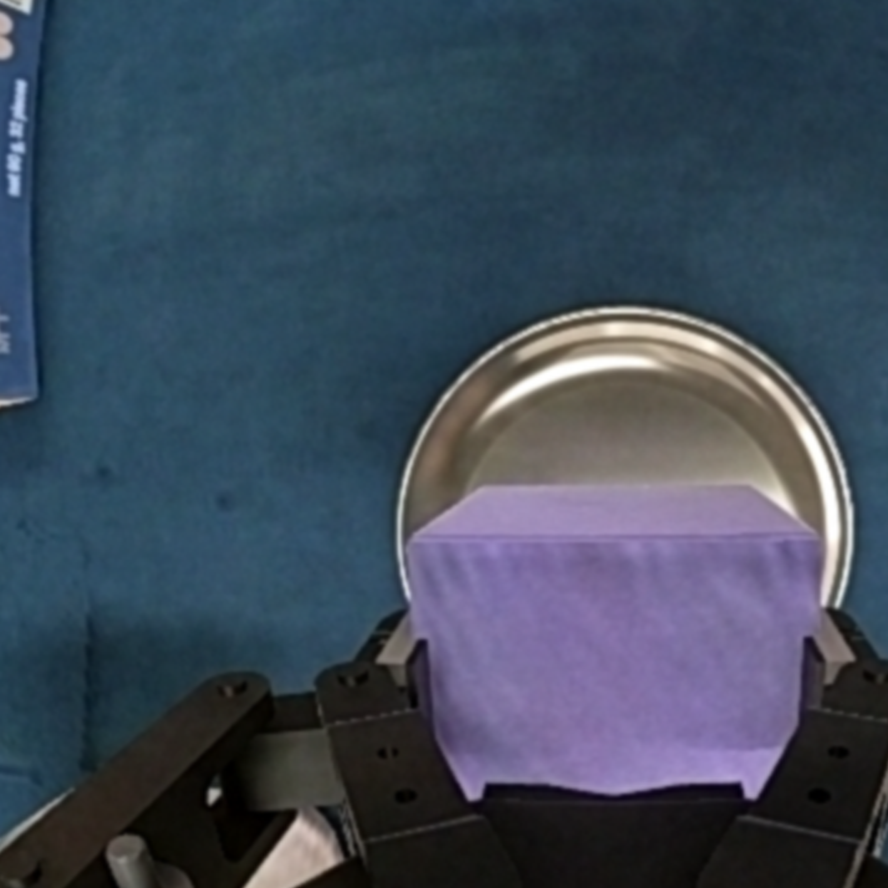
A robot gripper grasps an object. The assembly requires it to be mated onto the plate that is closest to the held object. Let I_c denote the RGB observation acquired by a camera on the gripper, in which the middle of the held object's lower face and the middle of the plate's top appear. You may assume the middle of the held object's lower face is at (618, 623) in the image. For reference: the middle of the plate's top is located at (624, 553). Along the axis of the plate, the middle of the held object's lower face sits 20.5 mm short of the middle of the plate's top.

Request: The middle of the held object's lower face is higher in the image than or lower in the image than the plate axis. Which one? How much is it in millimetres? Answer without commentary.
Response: lower, 14.4 mm

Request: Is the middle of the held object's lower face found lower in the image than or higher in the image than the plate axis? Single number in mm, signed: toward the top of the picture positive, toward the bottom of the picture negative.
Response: -14.4

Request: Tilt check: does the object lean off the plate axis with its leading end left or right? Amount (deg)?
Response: left, 0.5°

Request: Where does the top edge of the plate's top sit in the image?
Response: (625, 356)

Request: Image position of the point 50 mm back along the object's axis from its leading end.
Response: (618, 697)

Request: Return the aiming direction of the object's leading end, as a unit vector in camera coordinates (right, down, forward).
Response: [0.02, -0.09, 1.00]

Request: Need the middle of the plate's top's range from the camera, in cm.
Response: 21.8 cm

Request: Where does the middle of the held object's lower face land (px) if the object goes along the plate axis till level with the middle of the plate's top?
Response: (618, 602)

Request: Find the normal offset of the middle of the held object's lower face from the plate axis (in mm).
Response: 14.5 mm
